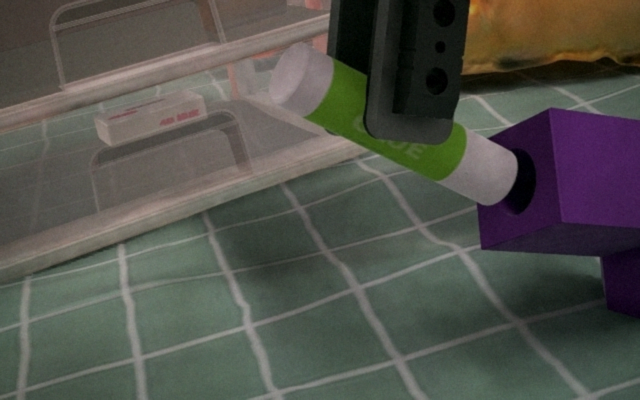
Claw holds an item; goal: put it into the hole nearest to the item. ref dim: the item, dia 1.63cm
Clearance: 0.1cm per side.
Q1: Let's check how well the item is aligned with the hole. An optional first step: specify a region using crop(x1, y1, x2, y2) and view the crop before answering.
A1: crop(320, 10, 630, 320)
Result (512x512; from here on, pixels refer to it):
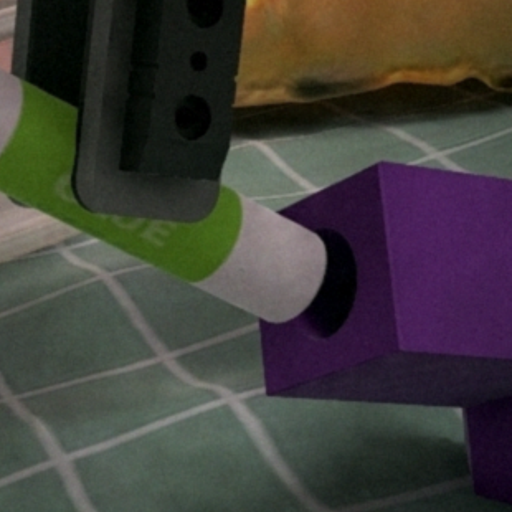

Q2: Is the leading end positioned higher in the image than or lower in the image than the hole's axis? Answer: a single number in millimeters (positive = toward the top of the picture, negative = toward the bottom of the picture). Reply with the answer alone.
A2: 0.5

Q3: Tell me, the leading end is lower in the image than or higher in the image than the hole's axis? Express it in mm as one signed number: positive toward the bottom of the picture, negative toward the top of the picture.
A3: -0.5

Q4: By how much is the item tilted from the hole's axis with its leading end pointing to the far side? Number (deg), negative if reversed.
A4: 0.3

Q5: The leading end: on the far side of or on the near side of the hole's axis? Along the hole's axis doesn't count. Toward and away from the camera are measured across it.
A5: far side

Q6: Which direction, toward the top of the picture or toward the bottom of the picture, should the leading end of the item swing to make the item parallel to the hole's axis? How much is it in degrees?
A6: 17.1 degrees up

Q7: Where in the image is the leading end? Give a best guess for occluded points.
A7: [293, 278]

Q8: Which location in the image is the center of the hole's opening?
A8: [320, 283]

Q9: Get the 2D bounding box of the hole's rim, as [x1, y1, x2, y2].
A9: [285, 228, 357, 339]

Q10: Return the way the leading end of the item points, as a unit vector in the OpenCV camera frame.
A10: [0.81, 0.36, 0.46]

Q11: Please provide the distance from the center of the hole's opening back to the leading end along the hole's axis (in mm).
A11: 3.3

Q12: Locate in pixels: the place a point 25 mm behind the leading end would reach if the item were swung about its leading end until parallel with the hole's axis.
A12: [166, 265]

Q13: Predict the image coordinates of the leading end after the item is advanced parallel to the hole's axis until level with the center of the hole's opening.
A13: [309, 279]
